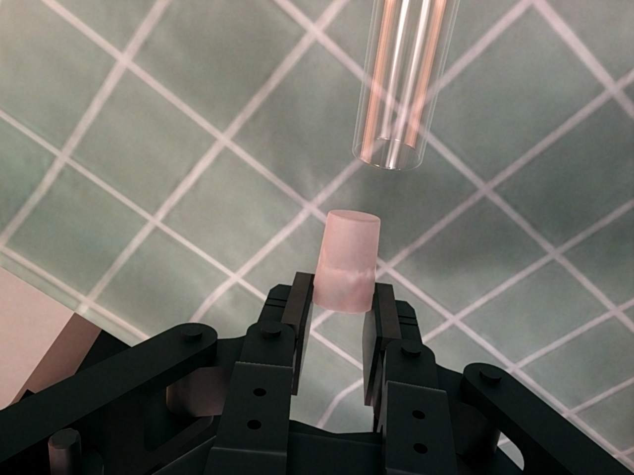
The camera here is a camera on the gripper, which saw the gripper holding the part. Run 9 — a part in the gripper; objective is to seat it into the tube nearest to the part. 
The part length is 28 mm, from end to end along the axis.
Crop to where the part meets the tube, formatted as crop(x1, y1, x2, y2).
crop(270, 80, 540, 350)
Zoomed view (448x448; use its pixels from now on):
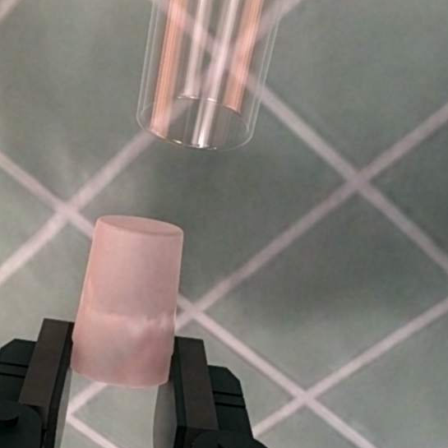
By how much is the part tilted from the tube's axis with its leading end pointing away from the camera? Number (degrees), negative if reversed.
23
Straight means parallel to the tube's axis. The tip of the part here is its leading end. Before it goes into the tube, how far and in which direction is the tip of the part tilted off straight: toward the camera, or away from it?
23° away from the camera
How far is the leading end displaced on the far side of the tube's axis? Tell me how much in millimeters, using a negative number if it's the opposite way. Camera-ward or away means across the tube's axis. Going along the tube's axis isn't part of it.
-3
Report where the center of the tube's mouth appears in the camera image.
[194, 123]
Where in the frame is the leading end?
[140, 223]
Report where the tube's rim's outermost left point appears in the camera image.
[141, 115]
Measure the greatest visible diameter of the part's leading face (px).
88 px
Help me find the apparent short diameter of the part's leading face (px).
14 px
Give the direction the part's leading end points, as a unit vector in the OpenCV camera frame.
[0.13, -0.97, -0.21]
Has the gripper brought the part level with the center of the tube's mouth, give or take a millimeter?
No
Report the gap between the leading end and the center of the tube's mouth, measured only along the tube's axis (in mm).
20 mm
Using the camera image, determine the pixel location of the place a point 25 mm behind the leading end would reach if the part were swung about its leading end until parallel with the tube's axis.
[123, 329]
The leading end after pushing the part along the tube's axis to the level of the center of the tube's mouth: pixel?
[156, 124]
